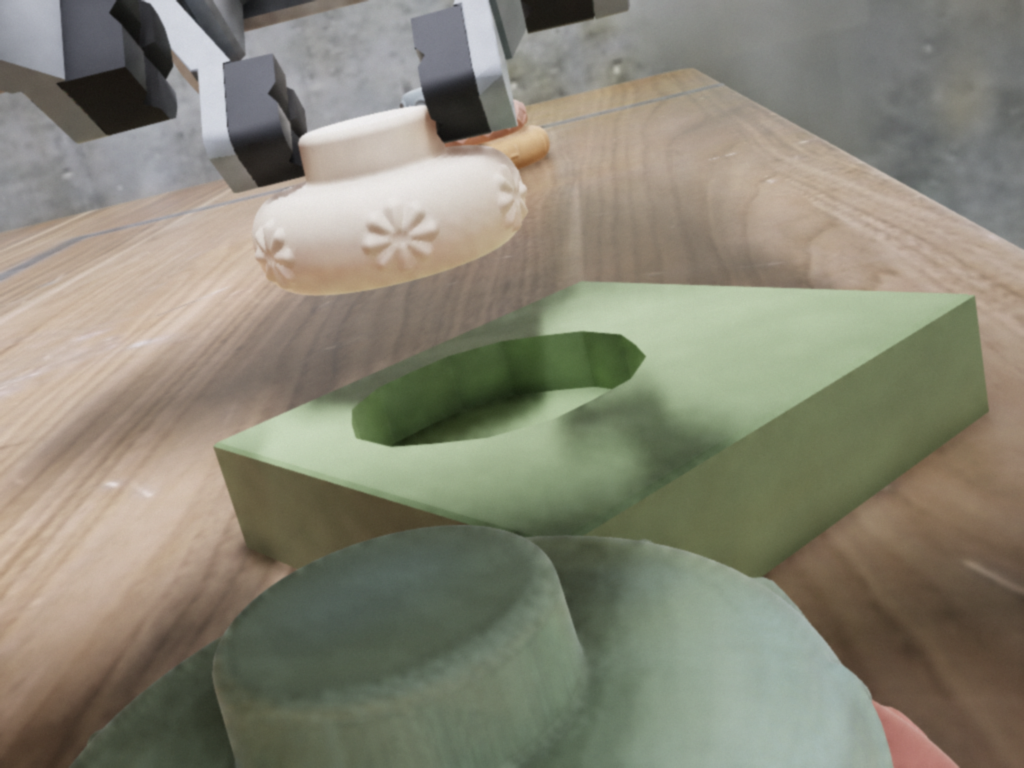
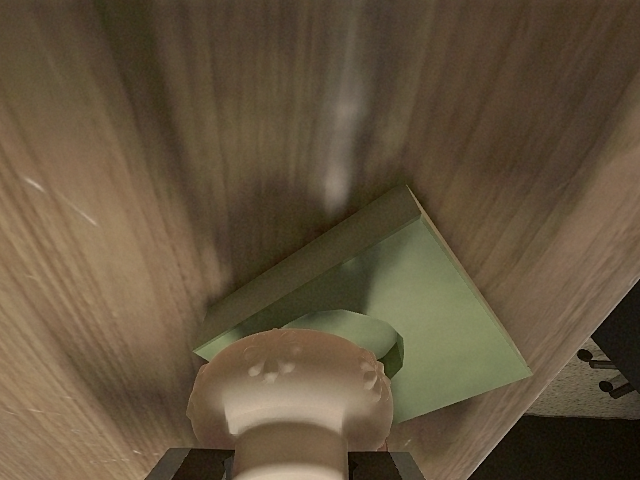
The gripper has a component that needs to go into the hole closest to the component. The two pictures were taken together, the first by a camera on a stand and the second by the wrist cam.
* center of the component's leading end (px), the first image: (401, 261)
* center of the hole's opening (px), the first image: (495, 383)
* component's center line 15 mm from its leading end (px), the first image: (381, 184)
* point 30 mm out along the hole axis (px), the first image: (453, 220)
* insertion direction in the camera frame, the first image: [0.23, 0.93, 0.29]
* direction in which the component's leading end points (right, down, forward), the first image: [0.22, 0.93, 0.31]
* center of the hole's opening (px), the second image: (334, 359)
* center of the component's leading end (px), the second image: (295, 377)
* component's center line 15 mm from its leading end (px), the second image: (292, 433)
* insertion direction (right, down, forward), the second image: [-0.01, -0.57, 0.82]
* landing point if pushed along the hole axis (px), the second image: (298, 319)
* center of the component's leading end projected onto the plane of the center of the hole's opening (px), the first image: (429, 365)

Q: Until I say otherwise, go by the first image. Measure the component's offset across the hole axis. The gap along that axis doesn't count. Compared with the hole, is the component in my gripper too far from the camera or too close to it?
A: It's too far from the camera.

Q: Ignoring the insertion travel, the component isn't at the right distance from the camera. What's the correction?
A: Bring it closer to the camera.

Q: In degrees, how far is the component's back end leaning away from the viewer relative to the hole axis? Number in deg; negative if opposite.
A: -0.7

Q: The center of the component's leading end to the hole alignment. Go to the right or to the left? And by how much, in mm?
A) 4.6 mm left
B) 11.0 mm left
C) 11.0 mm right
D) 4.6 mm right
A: C

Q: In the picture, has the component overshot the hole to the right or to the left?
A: It has overshot to the left.

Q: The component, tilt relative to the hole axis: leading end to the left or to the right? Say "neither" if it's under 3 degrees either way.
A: neither

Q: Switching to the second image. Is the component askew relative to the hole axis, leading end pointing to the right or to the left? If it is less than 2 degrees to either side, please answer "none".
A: none

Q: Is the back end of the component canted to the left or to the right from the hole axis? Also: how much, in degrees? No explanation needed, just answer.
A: 0.8 degrees right
